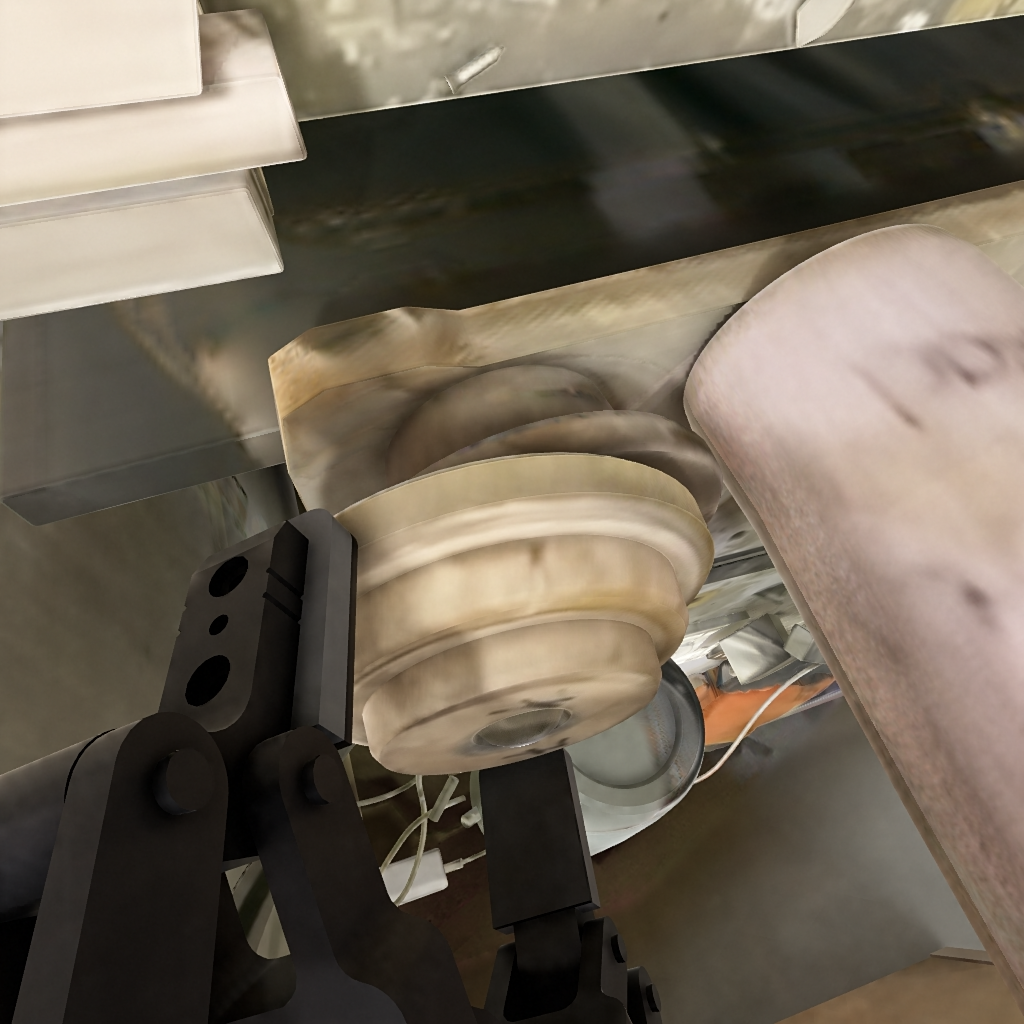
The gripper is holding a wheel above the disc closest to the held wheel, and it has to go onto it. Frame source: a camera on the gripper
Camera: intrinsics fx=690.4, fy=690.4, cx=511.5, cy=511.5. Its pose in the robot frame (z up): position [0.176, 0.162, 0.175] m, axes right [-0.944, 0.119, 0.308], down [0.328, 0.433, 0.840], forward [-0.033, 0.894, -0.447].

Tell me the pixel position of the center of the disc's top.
[540, 568]
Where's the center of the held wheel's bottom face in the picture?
[486, 585]
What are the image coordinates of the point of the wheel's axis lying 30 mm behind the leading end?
[519, 719]
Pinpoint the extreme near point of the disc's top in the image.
[517, 474]
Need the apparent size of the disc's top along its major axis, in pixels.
396 px
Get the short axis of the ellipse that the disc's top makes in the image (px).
150 px
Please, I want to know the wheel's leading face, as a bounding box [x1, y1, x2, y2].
[254, 447, 694, 673]
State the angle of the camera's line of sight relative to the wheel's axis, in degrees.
65 degrees
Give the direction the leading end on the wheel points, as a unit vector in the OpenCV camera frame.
[-0.24, -0.82, 0.51]
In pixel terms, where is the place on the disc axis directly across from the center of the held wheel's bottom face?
[547, 587]
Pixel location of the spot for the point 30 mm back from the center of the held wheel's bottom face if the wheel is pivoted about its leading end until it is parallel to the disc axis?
[529, 718]
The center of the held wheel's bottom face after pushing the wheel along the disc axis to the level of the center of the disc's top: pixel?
[479, 565]
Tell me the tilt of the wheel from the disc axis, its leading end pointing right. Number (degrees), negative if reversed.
3
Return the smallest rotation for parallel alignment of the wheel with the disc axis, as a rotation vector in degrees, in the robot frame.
[-4, -3, 0]
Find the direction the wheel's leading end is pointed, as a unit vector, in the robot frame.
[-0.06, 0.07, -1.00]
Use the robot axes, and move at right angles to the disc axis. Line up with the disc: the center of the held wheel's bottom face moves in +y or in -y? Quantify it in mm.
+y, 13.8 mm
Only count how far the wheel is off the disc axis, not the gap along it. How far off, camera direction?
13.9 mm too close to the camera.
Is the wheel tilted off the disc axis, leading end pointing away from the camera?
Yes
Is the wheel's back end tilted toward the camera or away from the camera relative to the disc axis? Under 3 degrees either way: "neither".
Toward
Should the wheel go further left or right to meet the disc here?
right
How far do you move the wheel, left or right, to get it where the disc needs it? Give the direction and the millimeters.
13.1 mm right
